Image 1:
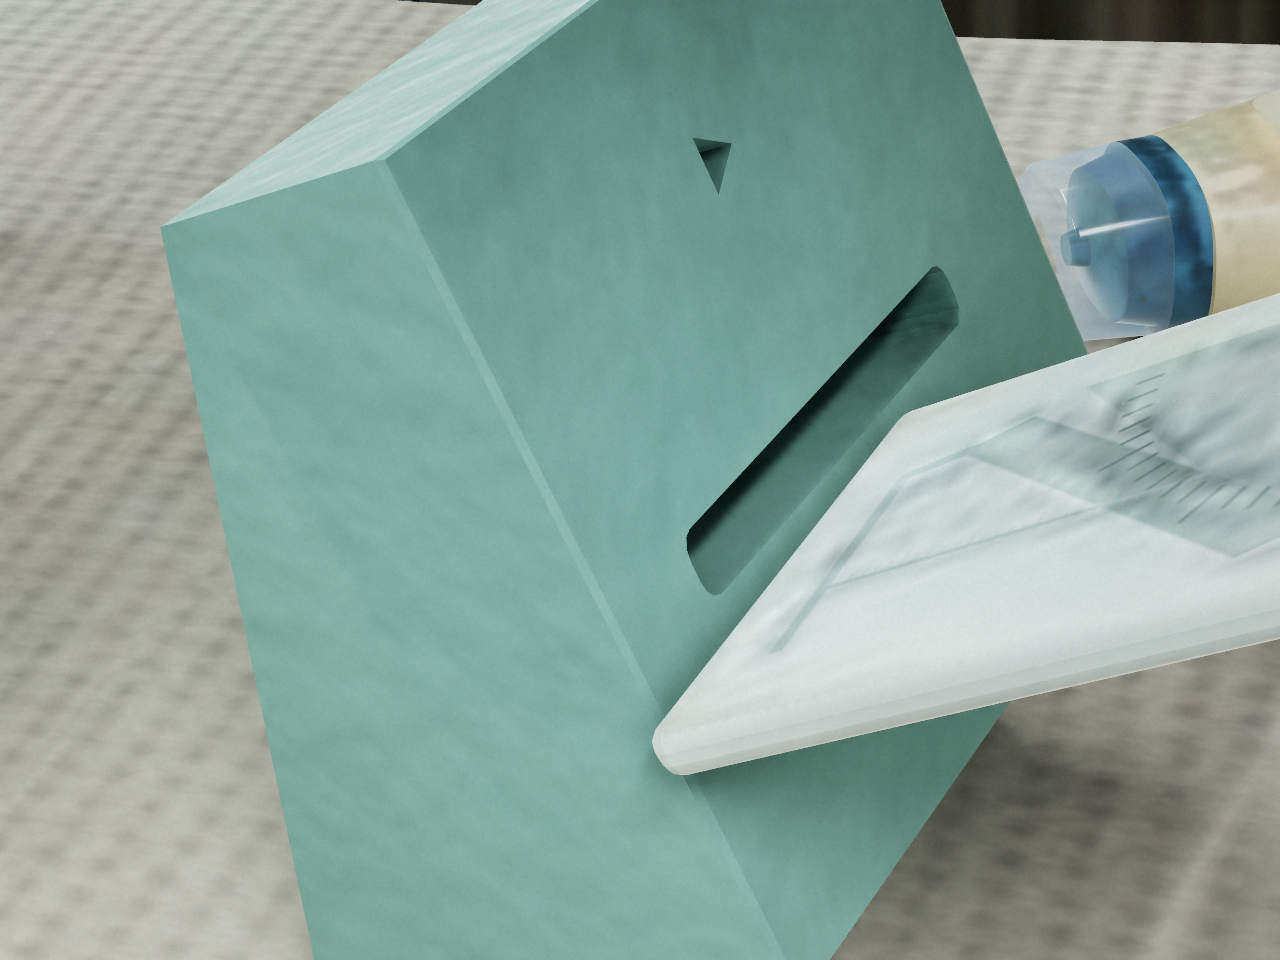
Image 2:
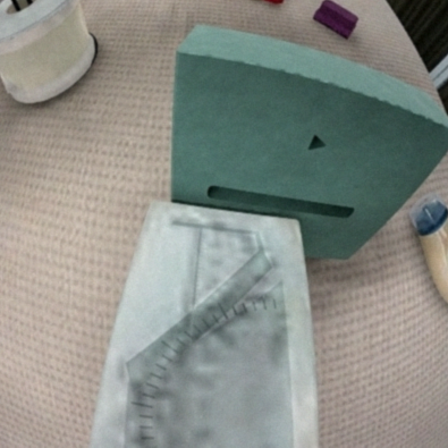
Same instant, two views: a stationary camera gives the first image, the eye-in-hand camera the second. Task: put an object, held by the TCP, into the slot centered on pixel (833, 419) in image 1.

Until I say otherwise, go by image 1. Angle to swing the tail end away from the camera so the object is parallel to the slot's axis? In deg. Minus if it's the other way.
3
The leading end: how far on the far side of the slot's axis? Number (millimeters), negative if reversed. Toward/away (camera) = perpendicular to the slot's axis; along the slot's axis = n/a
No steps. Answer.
-23
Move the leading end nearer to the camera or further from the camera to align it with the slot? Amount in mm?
further, 23 mm
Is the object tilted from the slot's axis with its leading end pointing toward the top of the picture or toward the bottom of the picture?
down
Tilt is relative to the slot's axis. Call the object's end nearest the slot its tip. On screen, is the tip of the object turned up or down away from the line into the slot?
down
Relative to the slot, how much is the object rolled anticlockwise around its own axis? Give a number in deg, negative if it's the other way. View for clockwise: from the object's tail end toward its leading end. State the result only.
2
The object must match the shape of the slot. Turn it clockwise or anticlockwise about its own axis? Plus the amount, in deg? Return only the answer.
clockwise, 2°
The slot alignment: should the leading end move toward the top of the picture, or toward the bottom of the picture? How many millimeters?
up, 21 mm
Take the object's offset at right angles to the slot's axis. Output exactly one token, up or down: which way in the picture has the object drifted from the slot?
down
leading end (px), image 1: (790, 584)
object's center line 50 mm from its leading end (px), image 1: (1100, 499)
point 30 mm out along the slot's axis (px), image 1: (1015, 384)
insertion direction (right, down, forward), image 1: [-0.77, 0.14, 0.63]
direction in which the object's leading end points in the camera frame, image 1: [-0.71, 0.23, 0.67]
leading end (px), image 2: (225, 212)
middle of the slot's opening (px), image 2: (285, 203)
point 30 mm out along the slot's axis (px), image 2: (289, 255)
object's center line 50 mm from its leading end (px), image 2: (217, 302)
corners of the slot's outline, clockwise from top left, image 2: (208, 184), (356, 208), (348, 218), (206, 197)
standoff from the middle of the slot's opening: 4 mm
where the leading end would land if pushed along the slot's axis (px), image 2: (226, 206)
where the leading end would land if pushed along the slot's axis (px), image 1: (764, 588)
